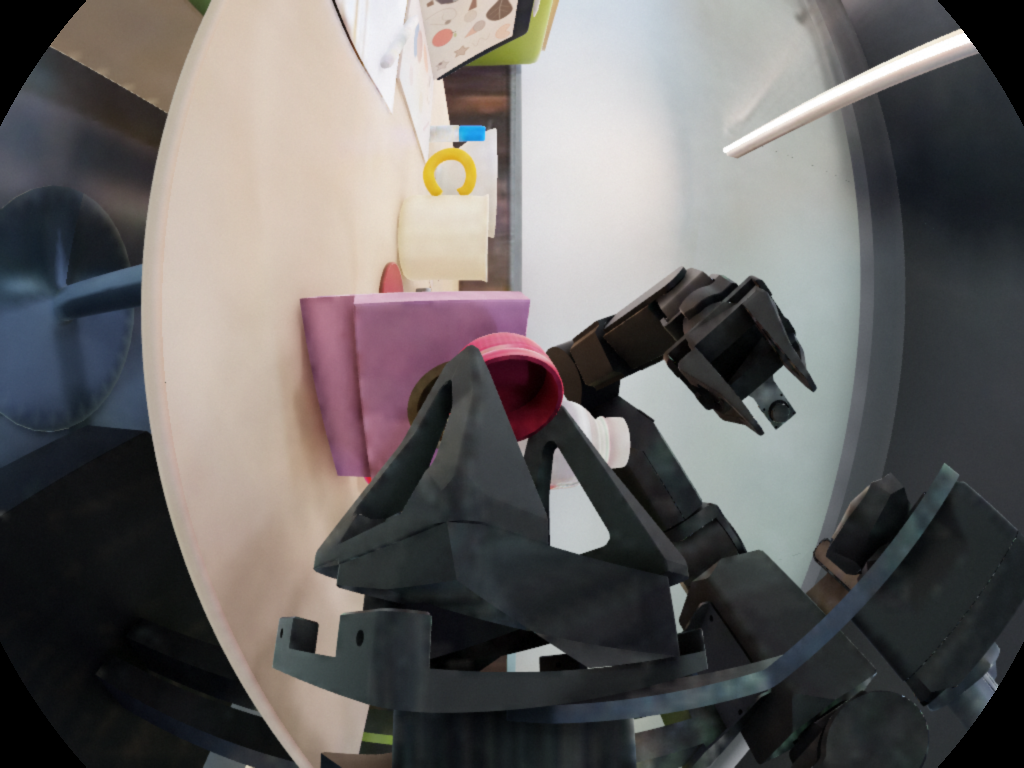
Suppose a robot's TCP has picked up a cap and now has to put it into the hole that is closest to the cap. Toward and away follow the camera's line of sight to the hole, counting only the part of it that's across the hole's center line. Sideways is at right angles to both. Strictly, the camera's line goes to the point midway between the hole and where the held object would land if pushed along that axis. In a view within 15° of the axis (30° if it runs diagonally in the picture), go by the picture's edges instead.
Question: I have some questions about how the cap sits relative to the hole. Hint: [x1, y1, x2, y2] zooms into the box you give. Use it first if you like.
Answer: [290, 150, 620, 480]
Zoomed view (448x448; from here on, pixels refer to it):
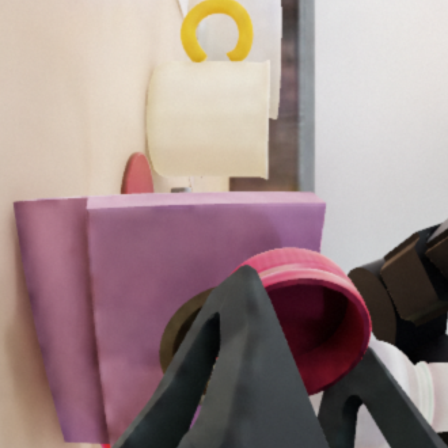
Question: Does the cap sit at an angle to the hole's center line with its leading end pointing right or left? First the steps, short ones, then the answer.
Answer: Leading end at (282, 305)
10 mm back along its center line: (289, 326)
If it were straight, that would be at (293, 322)
The difference has a component of 5.8 px left
At about 3.69 px/mm, that's 5.8 / 3.69 = 1.6 mm
Its tail end leans asin(1.6 / 10) = 9° that way, so its leading end points right
Answer: right
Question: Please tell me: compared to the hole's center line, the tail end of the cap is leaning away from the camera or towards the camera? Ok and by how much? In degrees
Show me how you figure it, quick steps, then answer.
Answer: If it were straight, the cap would be seen about 33° from end-on
It's seen about 37° from end-on
Its tail end leans 37 - 33 = 4° away from the camera, so its leading end points towards the camera
Answer: away, 4°
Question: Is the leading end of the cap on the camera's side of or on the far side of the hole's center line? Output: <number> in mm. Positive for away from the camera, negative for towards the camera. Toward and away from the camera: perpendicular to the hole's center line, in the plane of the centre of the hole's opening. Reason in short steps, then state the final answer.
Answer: Leading end at (282, 305), hole at (232, 349)
Gap along the axis ≈ 27.6 mm
Pushed straight in, it lands at (258, 267)
Its miss has a component of 60.9 px towards the camera
Scale that way ≈ 2.52 px/mm
Offset = 60.9 / 2.52 = 24.2 mm
Answer: -24.2
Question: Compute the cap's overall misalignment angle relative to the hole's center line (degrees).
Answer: 10°
